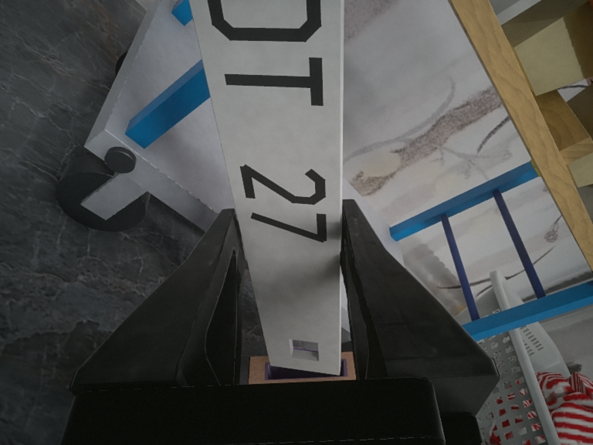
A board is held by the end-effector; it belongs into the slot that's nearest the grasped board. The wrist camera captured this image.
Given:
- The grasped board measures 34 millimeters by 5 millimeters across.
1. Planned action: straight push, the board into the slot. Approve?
Not yet. Turn the board 11 deg counterclockwise, as seen from its rear end. Then guide it straight in.
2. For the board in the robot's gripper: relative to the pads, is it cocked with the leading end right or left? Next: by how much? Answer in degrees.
0 deg
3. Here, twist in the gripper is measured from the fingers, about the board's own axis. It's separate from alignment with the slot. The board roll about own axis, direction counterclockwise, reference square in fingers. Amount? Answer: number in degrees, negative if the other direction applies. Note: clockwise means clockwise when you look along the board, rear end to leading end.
-11
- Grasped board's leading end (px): [305, 365]
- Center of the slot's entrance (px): [305, 369]
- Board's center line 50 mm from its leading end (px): [299, 308]
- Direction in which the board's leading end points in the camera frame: [0.06, 0.69, 0.72]
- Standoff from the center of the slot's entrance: 0.44 cm
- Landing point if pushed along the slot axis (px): [305, 369]
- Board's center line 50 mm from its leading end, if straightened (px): [297, 310]
